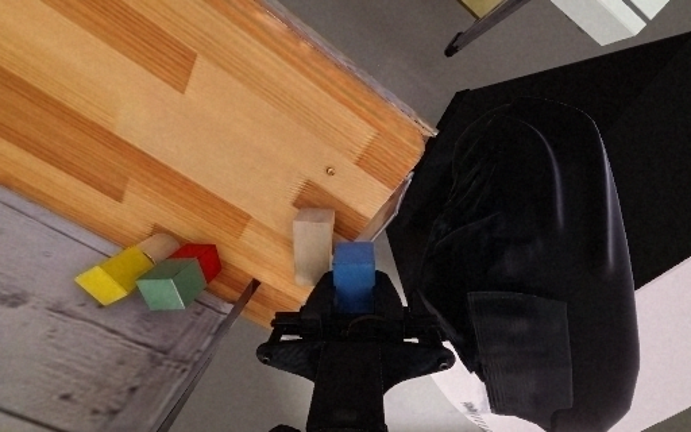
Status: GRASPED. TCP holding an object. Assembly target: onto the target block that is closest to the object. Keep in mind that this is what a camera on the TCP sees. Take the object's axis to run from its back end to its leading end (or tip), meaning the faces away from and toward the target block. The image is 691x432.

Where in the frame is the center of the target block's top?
[311, 256]
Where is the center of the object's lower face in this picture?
[356, 274]
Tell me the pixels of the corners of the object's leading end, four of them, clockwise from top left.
[336, 241], [373, 241], [374, 303], [341, 303]
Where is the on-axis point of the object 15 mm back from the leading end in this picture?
[355, 286]
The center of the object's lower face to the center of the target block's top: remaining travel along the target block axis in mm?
0.8 mm
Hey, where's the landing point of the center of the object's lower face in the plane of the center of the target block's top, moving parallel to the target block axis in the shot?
[356, 273]
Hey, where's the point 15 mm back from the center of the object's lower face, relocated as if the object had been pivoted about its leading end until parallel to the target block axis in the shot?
[355, 286]
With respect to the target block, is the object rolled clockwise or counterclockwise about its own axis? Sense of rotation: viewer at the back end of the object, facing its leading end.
counterclockwise
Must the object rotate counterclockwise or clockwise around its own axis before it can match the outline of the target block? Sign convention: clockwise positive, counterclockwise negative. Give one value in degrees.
+6
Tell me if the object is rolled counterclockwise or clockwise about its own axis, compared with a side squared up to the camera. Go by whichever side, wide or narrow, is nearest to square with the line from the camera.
counterclockwise
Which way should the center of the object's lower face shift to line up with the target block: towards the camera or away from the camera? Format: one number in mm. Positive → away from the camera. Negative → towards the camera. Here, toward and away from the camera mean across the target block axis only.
-8.6
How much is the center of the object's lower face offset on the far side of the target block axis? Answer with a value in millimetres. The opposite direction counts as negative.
+8.6
